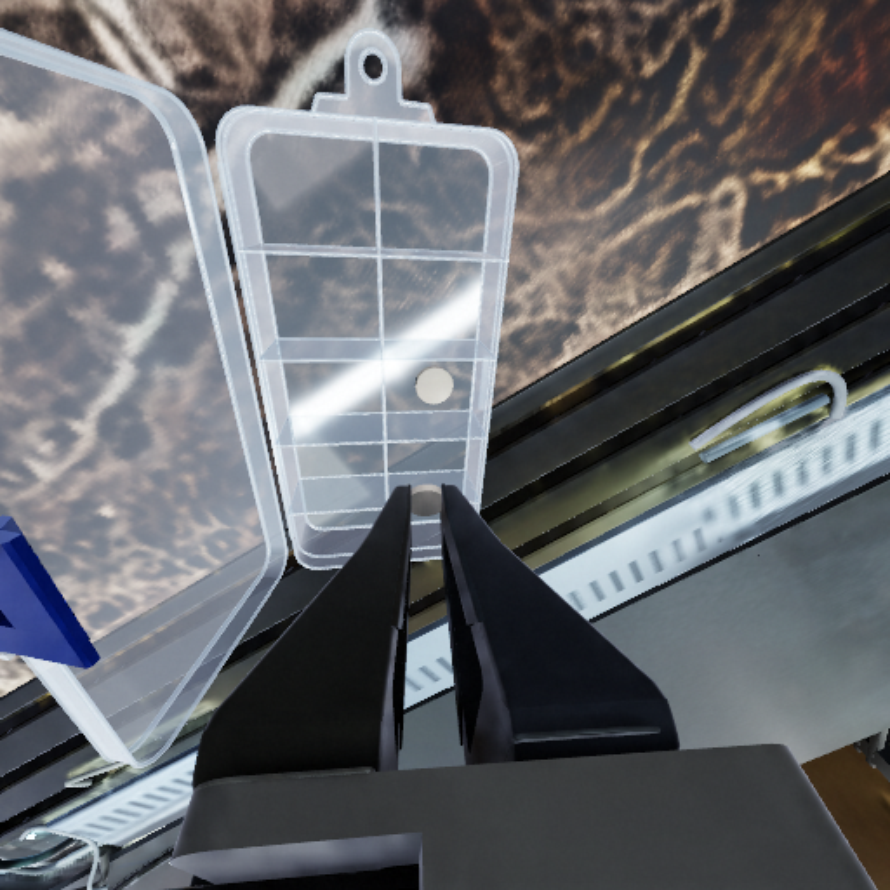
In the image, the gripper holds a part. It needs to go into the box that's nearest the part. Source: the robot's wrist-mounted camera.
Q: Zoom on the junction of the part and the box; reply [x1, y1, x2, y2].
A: [350, 390, 550, 590]
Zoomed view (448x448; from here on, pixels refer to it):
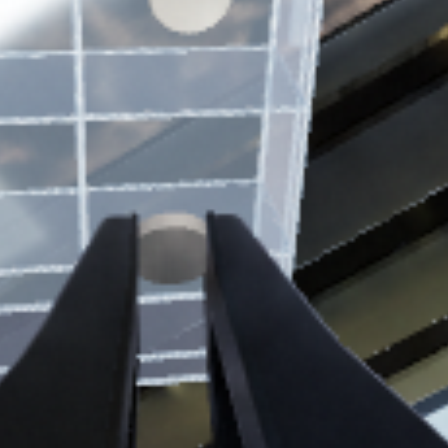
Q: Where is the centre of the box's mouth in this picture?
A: [193, 190]
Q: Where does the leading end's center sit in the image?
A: [171, 235]
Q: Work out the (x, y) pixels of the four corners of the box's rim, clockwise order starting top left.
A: [84, 120], [305, 111], [289, 250], [88, 264]
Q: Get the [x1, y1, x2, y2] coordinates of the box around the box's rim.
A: [84, 111, 305, 264]
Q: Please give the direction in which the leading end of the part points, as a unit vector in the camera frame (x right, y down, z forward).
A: [-0.08, -0.67, 0.73]
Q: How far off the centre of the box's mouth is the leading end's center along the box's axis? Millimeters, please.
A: 6.2 mm
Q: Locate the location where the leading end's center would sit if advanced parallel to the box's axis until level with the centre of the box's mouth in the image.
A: [165, 208]
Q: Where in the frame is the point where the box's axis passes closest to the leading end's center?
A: [200, 216]
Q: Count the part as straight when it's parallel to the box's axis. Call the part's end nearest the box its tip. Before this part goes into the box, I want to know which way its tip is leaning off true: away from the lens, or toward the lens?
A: Toward the lens
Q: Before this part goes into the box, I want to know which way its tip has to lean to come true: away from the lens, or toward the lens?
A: Away from the lens
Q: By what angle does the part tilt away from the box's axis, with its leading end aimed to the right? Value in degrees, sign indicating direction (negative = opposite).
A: 7
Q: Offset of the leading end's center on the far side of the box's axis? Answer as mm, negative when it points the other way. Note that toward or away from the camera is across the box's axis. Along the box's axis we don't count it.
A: 2.0
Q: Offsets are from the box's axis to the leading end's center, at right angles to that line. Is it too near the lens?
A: No
